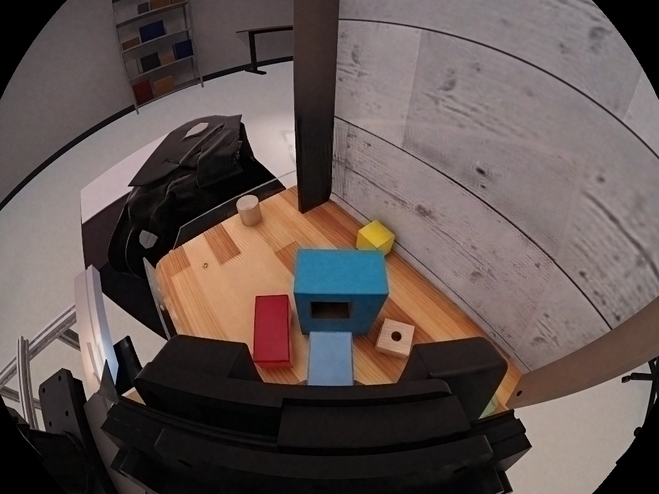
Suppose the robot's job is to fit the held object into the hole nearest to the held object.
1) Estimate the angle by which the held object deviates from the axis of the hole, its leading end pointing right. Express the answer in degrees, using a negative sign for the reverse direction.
0
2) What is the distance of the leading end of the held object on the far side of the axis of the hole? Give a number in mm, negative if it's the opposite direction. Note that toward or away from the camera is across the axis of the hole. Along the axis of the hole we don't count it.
7
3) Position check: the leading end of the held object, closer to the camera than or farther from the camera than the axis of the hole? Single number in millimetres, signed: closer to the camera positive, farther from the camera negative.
-7
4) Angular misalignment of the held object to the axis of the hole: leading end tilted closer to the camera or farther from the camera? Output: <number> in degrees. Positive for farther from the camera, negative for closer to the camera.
13
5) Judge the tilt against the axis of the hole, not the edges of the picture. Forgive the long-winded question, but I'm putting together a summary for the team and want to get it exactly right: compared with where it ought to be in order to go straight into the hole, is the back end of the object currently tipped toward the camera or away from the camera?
Toward
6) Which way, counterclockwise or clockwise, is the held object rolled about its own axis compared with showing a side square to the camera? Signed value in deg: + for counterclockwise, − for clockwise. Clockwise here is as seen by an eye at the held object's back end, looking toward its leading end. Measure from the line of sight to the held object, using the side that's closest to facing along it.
-1
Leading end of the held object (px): (330, 340)
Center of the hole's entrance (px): (330, 310)
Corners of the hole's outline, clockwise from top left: (310, 301), (353, 302), (348, 318), (311, 318)
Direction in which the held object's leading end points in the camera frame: [0.01, -0.63, 0.77]
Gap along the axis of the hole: 20 mm
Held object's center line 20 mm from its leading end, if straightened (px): (330, 368)
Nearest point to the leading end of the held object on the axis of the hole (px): (330, 338)
